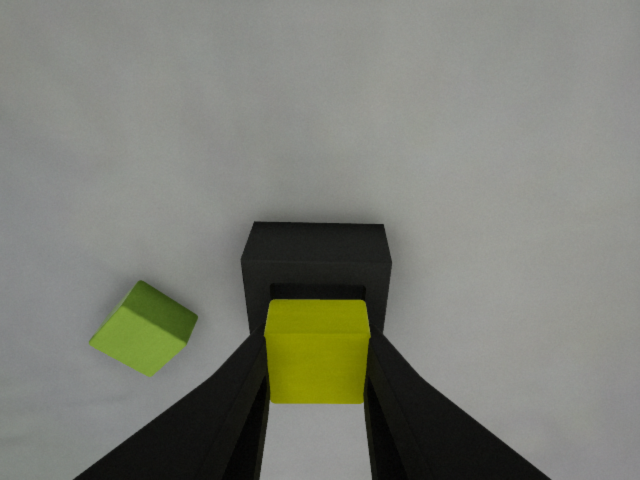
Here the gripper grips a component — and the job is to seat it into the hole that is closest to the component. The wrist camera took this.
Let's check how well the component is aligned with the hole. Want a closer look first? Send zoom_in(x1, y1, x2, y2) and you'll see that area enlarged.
zoom_in(210, 210, 390, 390)
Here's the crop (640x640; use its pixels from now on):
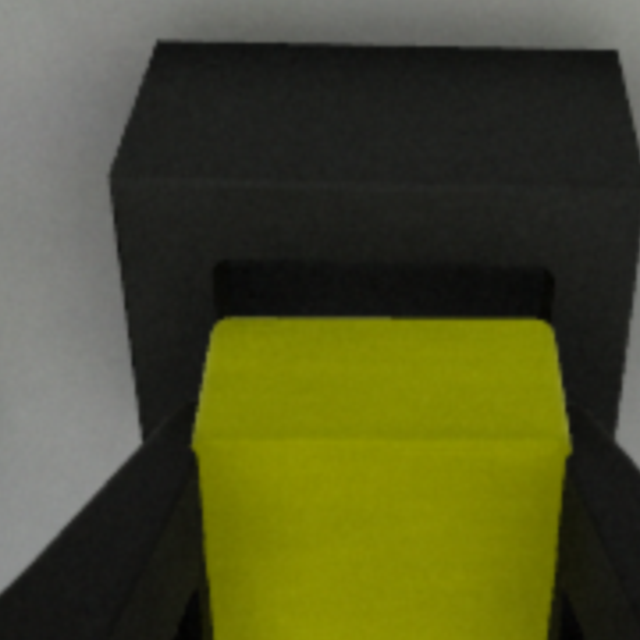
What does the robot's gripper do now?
Shift the component 2.2 mm away from the camera. Then push it straight in.
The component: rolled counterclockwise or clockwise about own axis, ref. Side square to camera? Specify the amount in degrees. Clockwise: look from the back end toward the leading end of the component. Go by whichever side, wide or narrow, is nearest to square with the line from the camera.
1° counterclockwise
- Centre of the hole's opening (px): [382, 390]
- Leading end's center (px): [383, 439]
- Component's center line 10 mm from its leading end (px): [381, 529]
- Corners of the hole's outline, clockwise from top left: [210, 258], [556, 266], [534, 507], [230, 499]
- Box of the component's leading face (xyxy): [211, 312, 554, 552]
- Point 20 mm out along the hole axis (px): [373, 565]
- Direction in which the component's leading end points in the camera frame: [0.00, -0.51, 0.86]
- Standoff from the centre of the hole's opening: 8.3 mm
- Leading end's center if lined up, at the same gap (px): [379, 457]
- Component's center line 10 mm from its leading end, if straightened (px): [378, 530]
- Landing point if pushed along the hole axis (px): [386, 373]
